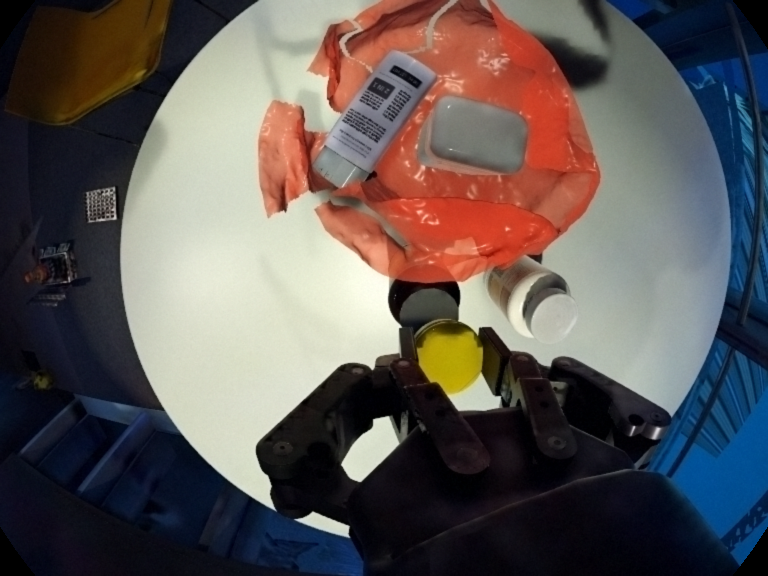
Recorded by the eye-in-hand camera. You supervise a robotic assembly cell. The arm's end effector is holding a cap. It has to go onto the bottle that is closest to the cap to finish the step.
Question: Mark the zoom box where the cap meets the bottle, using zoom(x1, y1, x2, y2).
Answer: zoom(350, 270, 490, 410)
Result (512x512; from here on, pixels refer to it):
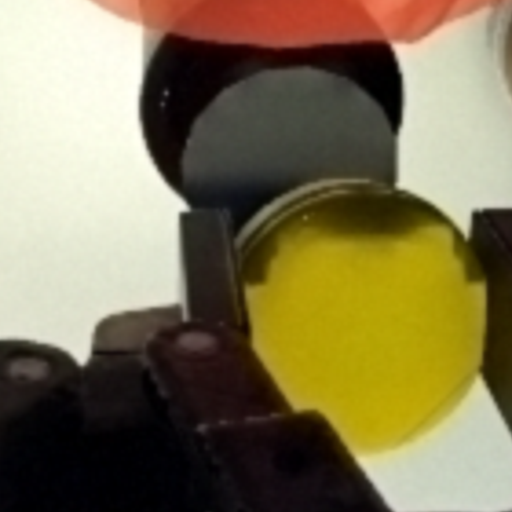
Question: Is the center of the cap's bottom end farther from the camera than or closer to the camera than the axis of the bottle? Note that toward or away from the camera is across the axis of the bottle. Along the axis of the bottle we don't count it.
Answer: Farther
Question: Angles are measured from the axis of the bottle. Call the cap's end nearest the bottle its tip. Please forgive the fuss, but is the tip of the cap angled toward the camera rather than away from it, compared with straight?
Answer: No
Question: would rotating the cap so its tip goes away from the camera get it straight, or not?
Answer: no
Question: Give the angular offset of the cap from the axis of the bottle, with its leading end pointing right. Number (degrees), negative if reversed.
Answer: -7
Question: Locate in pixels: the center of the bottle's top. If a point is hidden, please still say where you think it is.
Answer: (291, 171)
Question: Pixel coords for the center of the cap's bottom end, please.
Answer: (342, 306)
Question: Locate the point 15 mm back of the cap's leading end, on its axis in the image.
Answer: (362, 329)
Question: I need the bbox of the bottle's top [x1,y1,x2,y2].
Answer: [180, 67, 398, 268]
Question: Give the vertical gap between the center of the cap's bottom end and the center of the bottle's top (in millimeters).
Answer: 19.3 mm
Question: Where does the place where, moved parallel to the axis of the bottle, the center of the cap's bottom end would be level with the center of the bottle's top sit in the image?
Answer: (324, 247)
